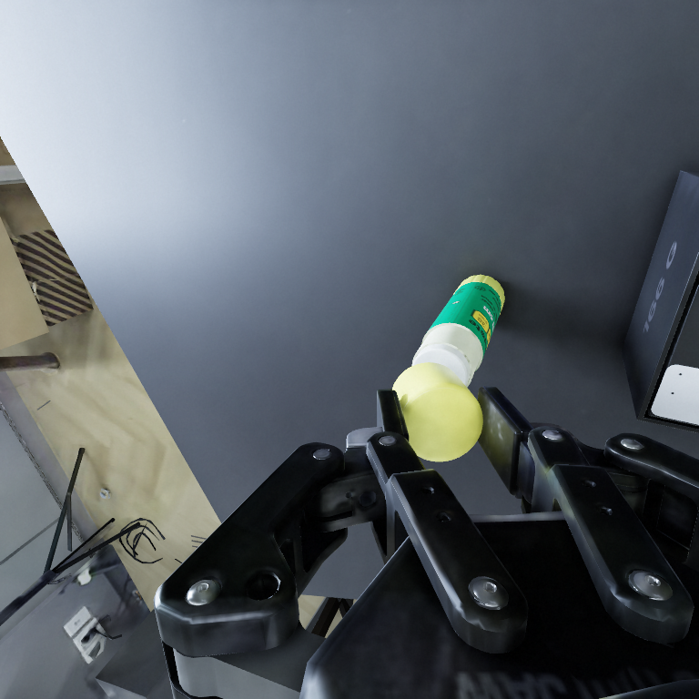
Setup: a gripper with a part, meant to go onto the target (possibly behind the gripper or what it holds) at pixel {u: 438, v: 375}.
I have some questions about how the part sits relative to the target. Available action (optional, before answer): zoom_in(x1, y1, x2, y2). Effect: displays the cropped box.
zoom_in(370, 300, 510, 440)
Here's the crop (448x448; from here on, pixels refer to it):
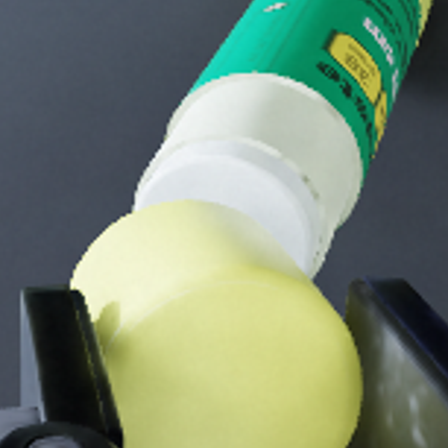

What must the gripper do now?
Tilt the part's rear end 18° to the left and 21° further from the camera, pivoting on its leading end. Move the part 5 mm nearer to the camera. Then push it straight on.
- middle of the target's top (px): [219, 240]
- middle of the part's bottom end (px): [183, 312]
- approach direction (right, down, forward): [0.40, -0.40, 0.82]
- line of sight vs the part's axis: 22°
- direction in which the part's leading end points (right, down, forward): [-0.01, -0.23, 0.97]
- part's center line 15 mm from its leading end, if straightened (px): [151, 372]
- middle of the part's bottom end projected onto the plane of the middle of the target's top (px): [205, 271]
